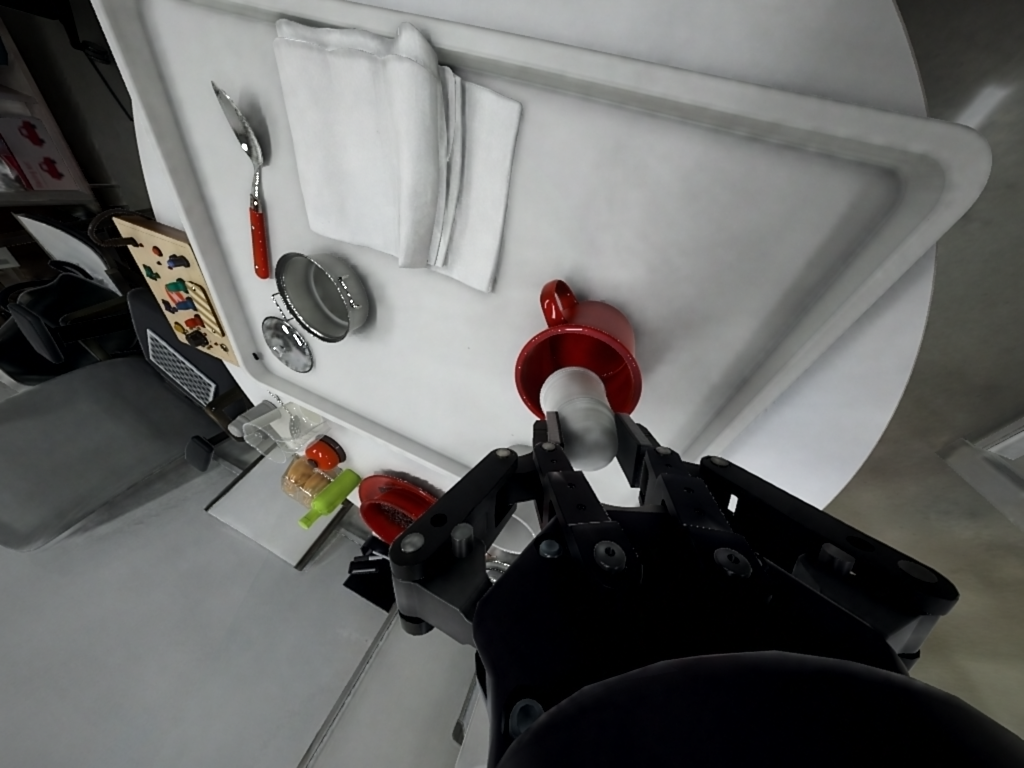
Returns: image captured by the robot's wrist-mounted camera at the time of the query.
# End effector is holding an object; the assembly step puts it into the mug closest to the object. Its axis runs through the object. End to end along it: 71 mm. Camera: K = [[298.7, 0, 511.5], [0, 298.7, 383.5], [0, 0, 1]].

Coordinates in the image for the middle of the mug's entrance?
(573, 385)

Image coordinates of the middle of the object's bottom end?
(572, 397)

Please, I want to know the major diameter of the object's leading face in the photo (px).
66 px

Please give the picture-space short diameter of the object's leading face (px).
60 px

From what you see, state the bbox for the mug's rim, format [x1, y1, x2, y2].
[520, 333, 634, 429]

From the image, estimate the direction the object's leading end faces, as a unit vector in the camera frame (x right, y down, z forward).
[0.06, -0.32, 0.95]

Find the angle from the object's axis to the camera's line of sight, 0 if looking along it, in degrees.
22.7°

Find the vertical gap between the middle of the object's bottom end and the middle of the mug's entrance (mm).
9.8 mm

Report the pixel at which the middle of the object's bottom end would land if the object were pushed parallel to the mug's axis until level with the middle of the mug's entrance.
(575, 390)

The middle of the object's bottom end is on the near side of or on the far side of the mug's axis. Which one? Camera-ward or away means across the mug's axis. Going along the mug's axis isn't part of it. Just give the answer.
far side

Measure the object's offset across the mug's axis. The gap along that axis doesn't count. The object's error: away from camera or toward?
Away from the camera.

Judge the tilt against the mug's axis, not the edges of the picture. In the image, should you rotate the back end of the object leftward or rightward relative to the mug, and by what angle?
Leftward, 14.0°

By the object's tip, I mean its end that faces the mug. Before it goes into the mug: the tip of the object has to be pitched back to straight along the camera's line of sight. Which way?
Toward the lens

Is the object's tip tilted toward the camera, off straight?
No.

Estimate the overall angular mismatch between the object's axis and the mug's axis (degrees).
22.3°

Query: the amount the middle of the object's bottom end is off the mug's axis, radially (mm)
3.6 mm
